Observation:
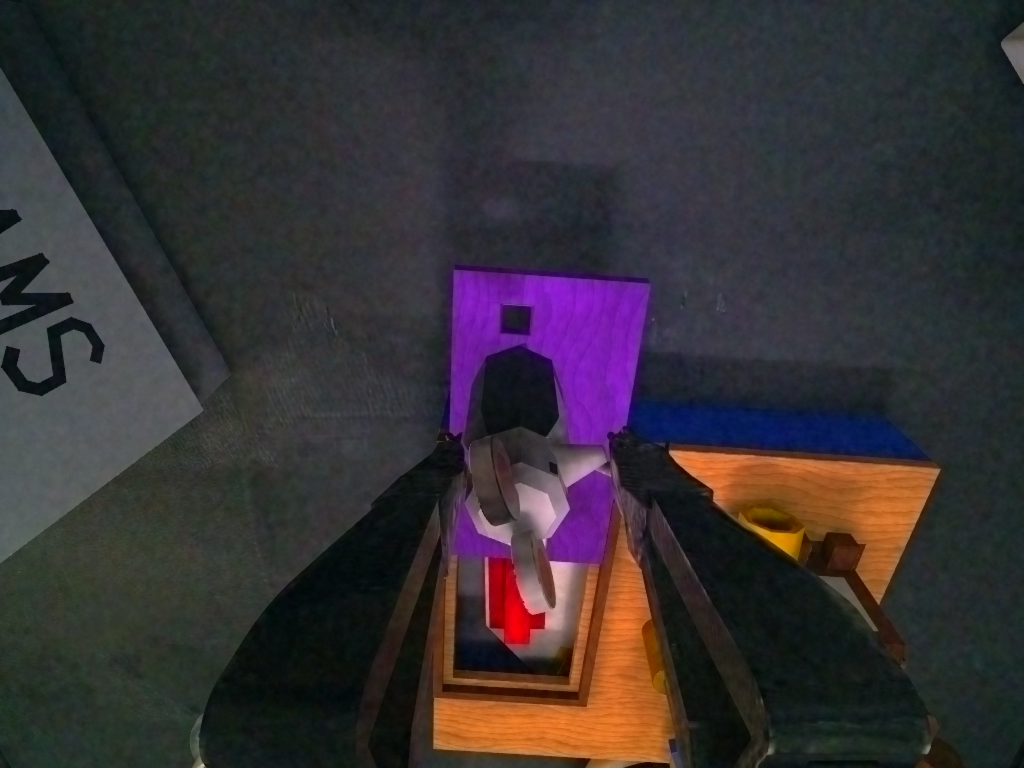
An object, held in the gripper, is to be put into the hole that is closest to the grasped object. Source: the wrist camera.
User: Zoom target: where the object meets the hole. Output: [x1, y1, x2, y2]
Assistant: [440, 280, 580, 420]
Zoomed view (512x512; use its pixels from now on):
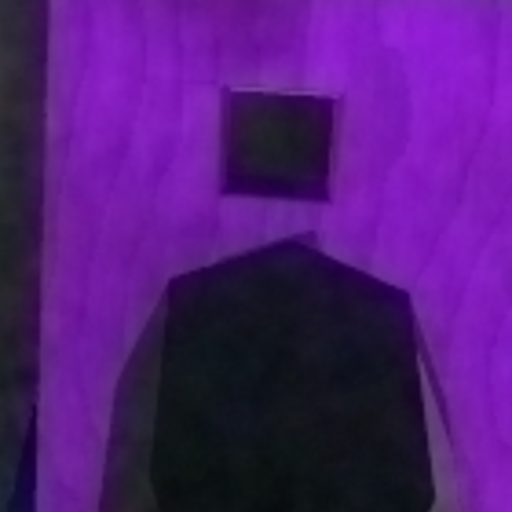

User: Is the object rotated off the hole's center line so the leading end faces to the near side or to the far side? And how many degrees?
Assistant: near side, 1°

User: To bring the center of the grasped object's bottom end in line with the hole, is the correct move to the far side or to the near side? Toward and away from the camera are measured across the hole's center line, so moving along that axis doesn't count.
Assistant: near side

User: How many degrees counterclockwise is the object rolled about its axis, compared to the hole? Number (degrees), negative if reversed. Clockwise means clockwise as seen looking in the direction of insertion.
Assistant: 23

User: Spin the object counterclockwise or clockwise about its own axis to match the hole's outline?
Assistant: clockwise

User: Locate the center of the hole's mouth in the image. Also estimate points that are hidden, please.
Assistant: (280, 147)

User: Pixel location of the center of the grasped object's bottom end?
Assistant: (280, 274)

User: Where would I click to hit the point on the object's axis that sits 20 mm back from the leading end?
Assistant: (281, 368)

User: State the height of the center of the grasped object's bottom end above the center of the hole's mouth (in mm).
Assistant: 24.8 mm

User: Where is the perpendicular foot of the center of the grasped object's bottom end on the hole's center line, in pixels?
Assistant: (277, 238)

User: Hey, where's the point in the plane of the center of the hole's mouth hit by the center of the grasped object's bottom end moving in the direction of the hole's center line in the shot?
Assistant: (283, 180)
